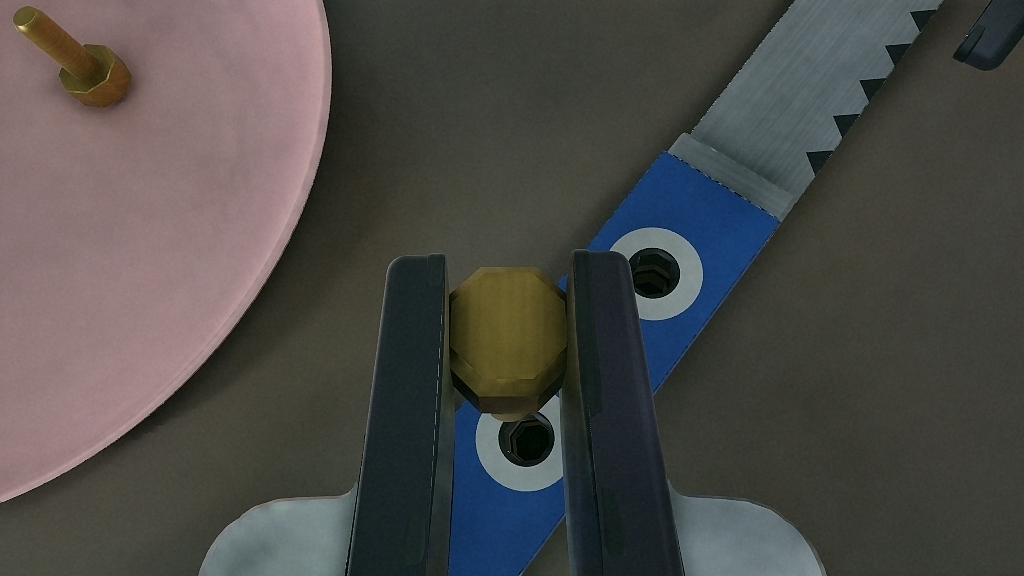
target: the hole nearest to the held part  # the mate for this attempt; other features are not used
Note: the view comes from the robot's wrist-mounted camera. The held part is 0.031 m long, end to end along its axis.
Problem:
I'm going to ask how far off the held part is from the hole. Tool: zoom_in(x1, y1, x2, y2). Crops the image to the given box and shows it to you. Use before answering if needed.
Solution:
zoom_in(420, 320, 620, 520)
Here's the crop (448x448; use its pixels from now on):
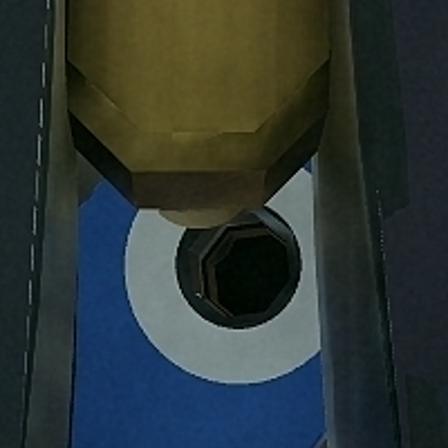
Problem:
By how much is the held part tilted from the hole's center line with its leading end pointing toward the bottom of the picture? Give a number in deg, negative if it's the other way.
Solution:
8
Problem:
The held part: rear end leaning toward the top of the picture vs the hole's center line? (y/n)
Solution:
yes
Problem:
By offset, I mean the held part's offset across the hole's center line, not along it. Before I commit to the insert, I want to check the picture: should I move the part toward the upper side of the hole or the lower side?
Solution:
Move it toward the lower side in the picture.
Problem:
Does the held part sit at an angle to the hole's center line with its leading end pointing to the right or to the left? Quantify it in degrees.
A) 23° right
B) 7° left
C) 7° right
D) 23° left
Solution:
B
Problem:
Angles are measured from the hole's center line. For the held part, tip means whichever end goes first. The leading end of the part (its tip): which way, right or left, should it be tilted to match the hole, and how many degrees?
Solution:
Right, 7°
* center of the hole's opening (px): [237, 262]
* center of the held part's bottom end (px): [198, 178]
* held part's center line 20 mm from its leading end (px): [198, 80]
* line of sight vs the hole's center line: 7°
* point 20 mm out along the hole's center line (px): [211, 242]
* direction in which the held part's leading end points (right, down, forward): [0.00, 0.43, 0.90]
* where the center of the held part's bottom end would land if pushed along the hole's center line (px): [246, 229]
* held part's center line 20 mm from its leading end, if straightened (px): [154, 131]
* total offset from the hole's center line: 3 mm
